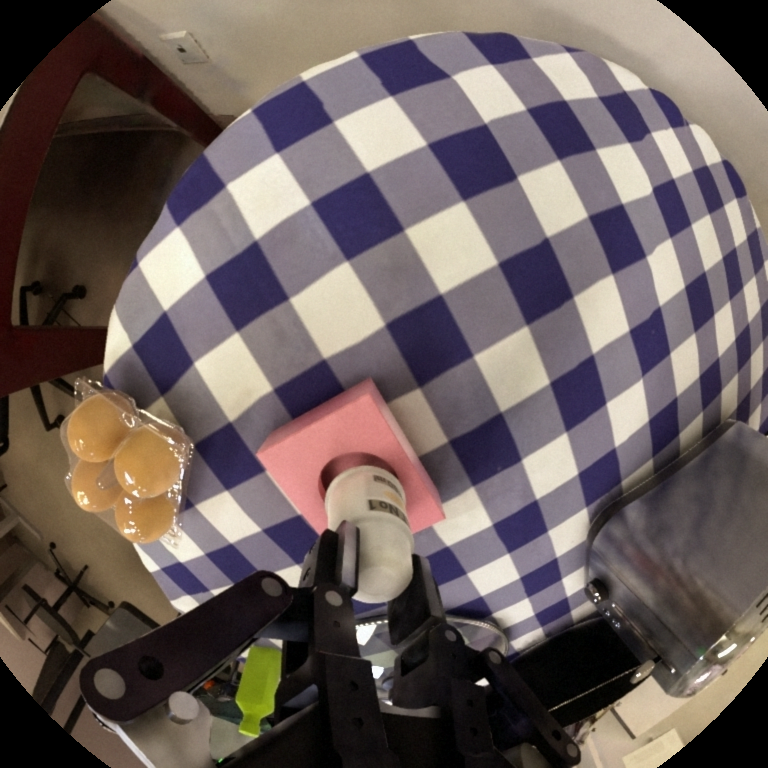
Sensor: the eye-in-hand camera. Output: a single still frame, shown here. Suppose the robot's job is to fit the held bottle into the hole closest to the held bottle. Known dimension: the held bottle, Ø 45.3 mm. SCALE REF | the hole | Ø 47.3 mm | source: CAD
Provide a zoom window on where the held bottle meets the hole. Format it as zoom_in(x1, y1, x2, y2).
zoom_in(250, 410, 480, 640)
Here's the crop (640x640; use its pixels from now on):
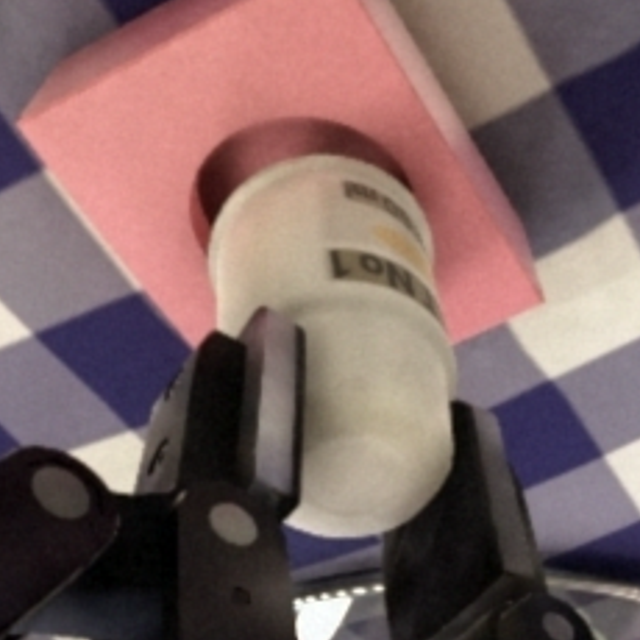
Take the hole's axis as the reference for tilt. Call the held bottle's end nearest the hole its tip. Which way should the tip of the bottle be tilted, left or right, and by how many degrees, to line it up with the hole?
Right, 4 degrees
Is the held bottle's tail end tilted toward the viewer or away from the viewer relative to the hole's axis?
Toward
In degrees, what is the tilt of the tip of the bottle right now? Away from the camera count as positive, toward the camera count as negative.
+11°
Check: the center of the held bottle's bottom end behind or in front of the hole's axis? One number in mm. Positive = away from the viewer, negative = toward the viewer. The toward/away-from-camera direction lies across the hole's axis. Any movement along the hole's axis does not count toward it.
5.6
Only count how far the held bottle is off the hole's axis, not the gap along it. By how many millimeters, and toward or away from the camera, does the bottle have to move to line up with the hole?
5.6 mm toward the camera.
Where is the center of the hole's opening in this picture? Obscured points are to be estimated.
(302, 216)
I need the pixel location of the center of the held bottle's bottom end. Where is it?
(320, 256)
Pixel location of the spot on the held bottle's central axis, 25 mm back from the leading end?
(328, 315)
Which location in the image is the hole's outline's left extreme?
(188, 206)
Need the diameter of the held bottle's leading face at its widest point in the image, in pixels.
221
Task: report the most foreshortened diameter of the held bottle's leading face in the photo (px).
194
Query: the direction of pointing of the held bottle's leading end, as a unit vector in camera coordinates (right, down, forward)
[-0.11, -0.09, 0.99]
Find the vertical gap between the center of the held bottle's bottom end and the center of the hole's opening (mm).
6.1
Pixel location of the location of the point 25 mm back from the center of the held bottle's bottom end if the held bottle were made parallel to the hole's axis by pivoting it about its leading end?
(317, 335)
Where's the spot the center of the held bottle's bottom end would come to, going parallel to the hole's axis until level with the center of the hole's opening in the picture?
(321, 239)
